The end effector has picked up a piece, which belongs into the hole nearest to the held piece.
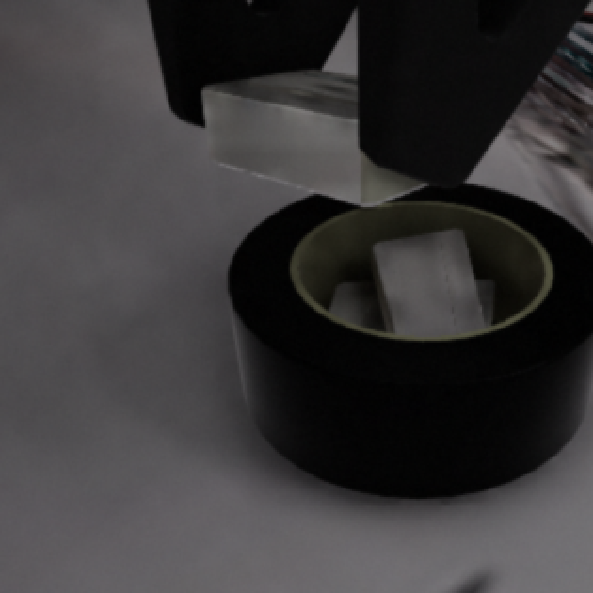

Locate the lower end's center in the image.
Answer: (336, 164)
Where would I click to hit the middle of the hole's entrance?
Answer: (423, 260)
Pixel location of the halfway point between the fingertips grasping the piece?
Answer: (310, 152)
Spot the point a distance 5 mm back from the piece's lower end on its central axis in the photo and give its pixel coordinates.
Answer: (334, 121)
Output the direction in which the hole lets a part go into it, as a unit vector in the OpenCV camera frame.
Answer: [-0.06, 0.81, 0.58]
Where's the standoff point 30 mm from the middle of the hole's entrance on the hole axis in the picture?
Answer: (428, 61)
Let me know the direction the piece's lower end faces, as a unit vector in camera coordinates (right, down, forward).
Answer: [-0.04, 0.90, 0.43]
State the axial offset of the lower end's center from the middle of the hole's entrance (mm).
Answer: 22.0 mm
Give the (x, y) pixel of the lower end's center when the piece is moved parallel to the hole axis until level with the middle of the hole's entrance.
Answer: (344, 316)
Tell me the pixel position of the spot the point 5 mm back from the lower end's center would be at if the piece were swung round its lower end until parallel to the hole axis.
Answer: (334, 123)
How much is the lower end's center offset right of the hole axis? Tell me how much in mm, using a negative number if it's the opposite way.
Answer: -11.3
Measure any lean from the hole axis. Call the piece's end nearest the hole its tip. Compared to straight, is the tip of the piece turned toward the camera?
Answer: Yes
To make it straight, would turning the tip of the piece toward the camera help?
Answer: No
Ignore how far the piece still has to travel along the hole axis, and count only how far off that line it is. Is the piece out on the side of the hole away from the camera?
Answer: No
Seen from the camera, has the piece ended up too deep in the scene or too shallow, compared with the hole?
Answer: Too shallow
